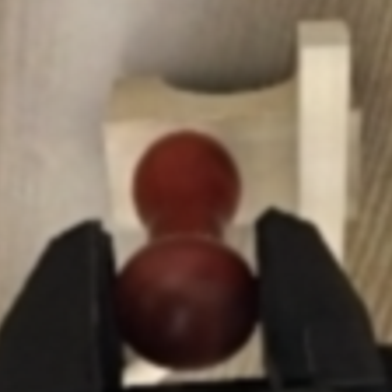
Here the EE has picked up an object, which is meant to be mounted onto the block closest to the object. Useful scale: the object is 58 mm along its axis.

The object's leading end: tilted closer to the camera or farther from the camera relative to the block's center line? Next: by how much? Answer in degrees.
Closer, 4.0°
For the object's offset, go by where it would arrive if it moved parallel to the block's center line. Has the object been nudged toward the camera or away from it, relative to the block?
Toward it
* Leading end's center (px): (186, 172)
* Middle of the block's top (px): (200, 174)
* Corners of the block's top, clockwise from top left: (101, 122), (294, 112), (294, 223), (114, 231)
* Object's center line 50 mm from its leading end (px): (186, 311)
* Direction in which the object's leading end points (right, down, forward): [0.01, -0.56, 0.83]
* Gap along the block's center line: 9 mm
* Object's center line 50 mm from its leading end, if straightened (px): (181, 296)
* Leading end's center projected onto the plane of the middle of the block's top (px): (187, 154)
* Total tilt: 4.2°
